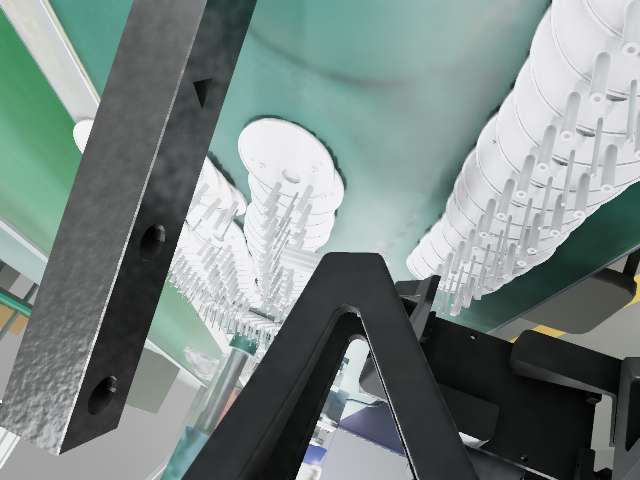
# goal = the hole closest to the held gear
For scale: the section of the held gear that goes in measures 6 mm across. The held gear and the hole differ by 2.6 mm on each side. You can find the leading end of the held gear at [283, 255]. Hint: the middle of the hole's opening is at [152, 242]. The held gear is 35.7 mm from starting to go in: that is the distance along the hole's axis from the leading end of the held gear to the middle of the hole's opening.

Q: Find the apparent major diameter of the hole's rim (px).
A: 40 px
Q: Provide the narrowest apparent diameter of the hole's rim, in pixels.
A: 22 px
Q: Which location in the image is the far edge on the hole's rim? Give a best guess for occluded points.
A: [163, 245]
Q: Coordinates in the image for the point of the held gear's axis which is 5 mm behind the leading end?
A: [300, 259]
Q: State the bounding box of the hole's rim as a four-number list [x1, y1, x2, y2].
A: [139, 223, 165, 261]
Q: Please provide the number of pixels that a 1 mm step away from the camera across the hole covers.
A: 2.0
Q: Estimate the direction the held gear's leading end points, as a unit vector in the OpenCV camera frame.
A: [-0.94, -0.24, 0.25]
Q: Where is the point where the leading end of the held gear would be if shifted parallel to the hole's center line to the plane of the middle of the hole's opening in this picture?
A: [175, 218]
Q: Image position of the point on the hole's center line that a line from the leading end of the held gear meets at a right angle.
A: [265, 283]
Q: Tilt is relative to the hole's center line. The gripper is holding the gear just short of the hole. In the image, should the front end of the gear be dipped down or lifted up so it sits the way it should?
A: up
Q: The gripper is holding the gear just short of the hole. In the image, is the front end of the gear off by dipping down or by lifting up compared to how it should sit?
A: down
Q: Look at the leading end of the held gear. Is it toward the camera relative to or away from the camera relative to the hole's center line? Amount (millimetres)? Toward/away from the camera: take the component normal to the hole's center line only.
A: Away, 6 mm
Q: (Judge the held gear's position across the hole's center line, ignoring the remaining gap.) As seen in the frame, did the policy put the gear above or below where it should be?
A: Above
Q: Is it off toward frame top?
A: Yes
